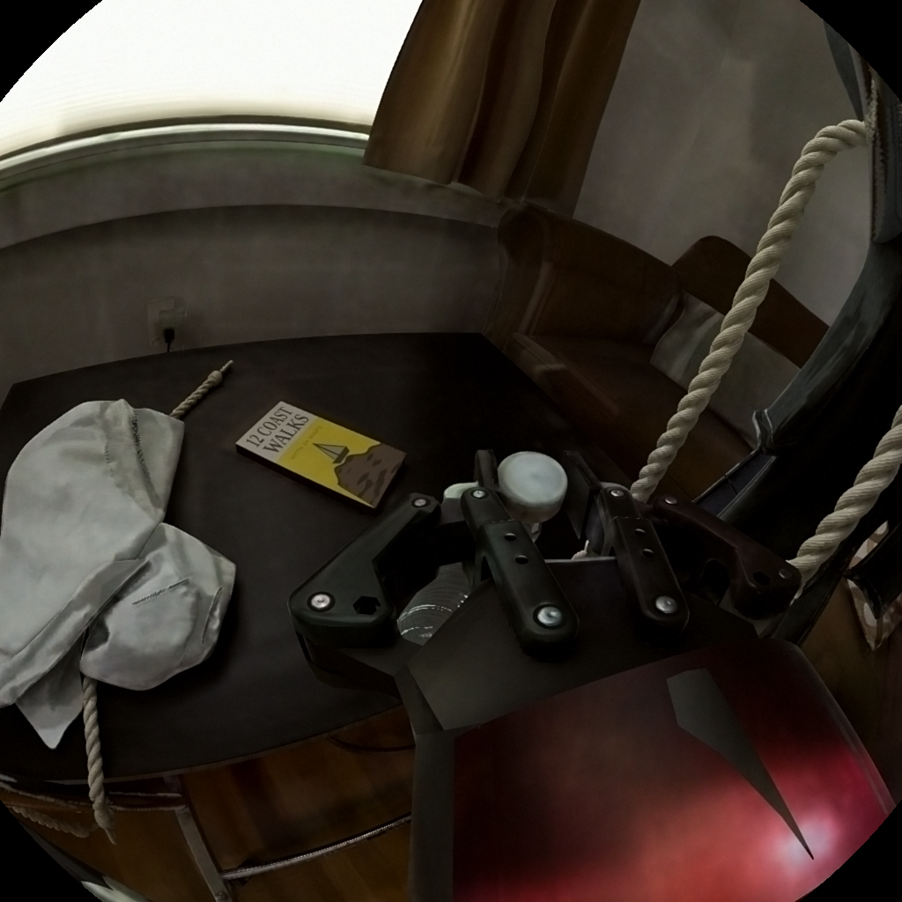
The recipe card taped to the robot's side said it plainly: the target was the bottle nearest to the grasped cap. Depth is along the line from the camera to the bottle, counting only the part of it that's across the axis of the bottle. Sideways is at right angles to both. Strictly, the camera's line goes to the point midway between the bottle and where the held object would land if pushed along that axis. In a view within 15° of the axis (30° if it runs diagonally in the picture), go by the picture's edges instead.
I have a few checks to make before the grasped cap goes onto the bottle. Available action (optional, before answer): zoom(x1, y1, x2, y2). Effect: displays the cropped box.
zoom(480, 450, 590, 560)
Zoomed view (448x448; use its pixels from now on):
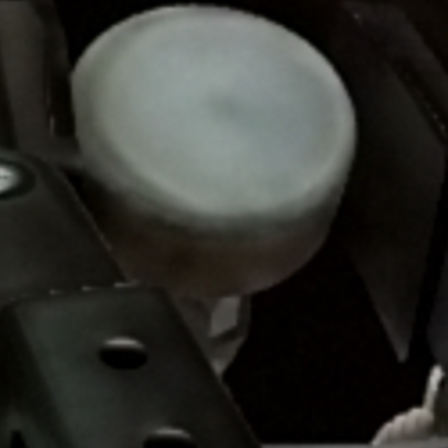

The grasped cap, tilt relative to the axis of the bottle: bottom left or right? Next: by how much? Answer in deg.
Right, 11°

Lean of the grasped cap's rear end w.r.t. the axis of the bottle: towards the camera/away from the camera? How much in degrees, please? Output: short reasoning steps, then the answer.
Bottom at [196, 180]
10 mm back along its center line: [210, 119]
If it were straight, that would be at [235, 115]
The difference has a component of 13.2 px towards the camera
At about 6.27 px/mm, that's 13.2 / 6.27 = 2.1 mm
Its rear end leans asin(2.1 / 10) = 12° that way, so its bottom points away from the camera
Final answer: Towards, 12°

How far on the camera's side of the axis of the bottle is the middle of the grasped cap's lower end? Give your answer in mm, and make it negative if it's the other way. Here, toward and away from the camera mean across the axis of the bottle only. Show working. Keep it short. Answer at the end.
Bottom at [196, 180], bottle at [153, 266]
Gap along the axis ≈ 9.0 mm
Pushed straight on, it lands at [163, 235]
Its miss has a component of 32.0 px away from the camera
Scale that way ≈ 6.51 px/mm
Offset = 32.0 / 6.51 = 4.9 mm
Final answer: -4.9
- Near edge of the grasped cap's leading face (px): [139, 286]
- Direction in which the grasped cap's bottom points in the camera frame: [0.01, 0.69, 0.73]
